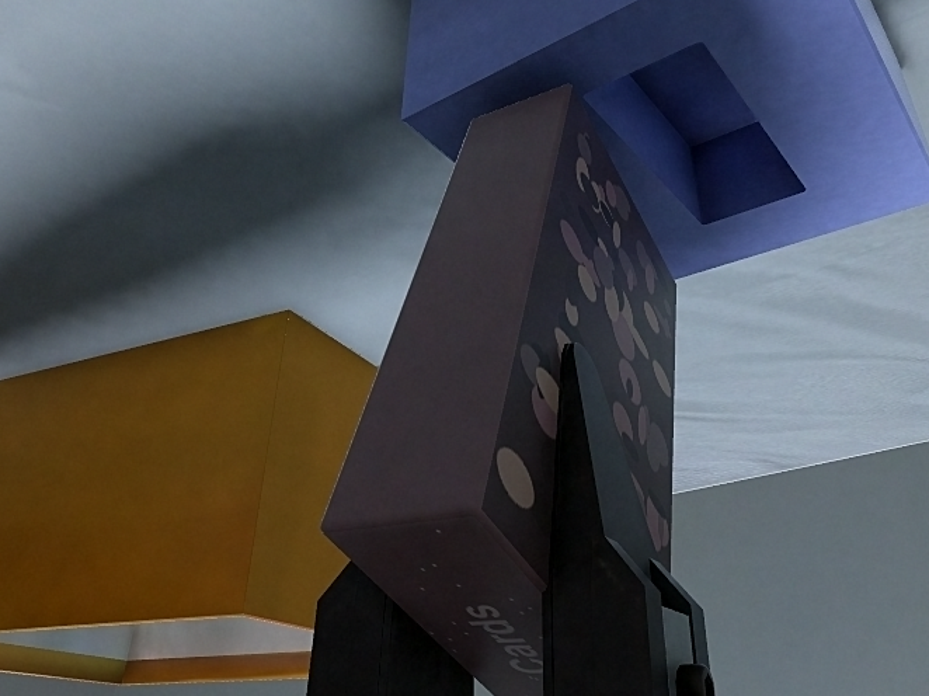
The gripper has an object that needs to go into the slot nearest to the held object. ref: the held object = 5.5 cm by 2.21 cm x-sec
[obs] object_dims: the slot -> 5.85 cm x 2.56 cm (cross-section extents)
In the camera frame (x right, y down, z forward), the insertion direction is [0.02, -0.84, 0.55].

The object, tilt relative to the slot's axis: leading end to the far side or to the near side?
far side
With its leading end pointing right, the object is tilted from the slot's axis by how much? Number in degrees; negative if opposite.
6
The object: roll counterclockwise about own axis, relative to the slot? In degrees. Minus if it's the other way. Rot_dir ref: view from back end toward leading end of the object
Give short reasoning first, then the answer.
Across its leading end, its midline runs from [532, 219] to [628, 190]
Matched to the slot, that would run from [534, 223] to [626, 186]
So it's rolled about 6° clockwise
=> -6
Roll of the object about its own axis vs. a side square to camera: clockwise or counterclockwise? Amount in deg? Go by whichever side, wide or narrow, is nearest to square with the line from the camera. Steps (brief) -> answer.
Across its leading end, its midline runs from [532, 219] to [628, 190]
Square to the camera, that would run from [526, 197] to [632, 214]
So it's rolled about 32° counterclockwise
=> 32° counterclockwise
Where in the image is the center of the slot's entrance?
[702, 146]
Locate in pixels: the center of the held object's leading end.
[579, 205]
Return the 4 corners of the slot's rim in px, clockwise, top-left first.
[581, 95], [701, 40], [807, 190], [703, 225]
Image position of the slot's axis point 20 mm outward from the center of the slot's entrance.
[715, 224]
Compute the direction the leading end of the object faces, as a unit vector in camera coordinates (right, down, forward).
[0.20, -0.63, 0.75]
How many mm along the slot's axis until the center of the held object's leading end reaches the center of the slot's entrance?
14.9 mm
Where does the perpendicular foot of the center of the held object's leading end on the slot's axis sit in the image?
[712, 203]
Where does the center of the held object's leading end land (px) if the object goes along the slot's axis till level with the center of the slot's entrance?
[575, 149]
